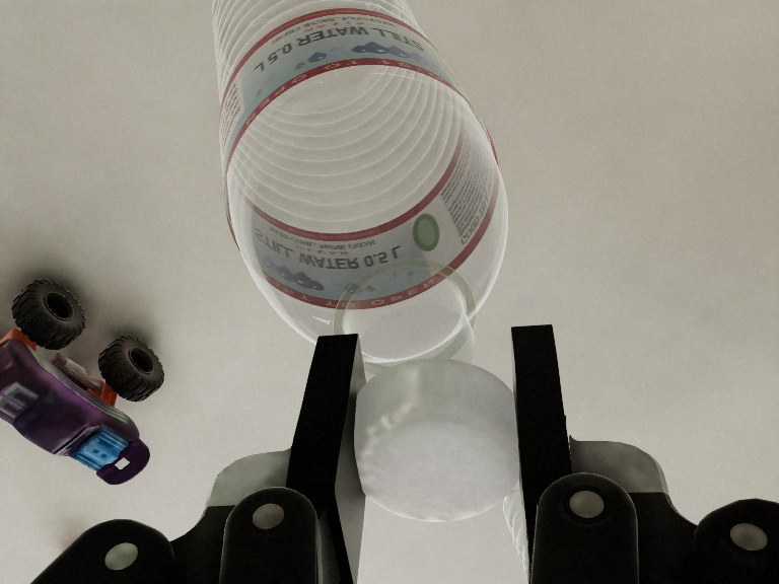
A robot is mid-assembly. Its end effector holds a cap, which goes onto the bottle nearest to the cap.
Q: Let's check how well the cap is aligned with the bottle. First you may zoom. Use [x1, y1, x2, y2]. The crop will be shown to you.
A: [250, 210, 570, 530]
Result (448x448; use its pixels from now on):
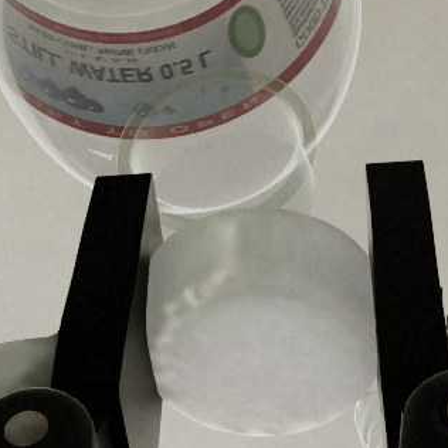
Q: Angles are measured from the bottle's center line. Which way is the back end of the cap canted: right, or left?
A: It's canted left.
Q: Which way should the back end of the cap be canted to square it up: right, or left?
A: It should be canted right.
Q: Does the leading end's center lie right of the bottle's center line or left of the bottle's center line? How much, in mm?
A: 0.0 mm
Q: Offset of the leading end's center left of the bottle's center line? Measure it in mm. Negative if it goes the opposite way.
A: 0.0
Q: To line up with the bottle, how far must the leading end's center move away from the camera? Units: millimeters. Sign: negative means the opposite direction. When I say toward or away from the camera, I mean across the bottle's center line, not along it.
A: -0.5
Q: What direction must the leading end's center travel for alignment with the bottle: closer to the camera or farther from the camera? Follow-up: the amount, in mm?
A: 0.5 mm closer
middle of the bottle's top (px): (232,201)
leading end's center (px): (260,291)
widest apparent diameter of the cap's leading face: 236 px
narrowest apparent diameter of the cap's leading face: 166 px
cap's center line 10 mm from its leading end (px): (259,355)
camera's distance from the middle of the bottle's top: 17.1 cm
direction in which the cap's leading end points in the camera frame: [0.05, -0.62, 0.78]
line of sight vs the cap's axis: 46 degrees
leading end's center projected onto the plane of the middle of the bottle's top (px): (233,203)
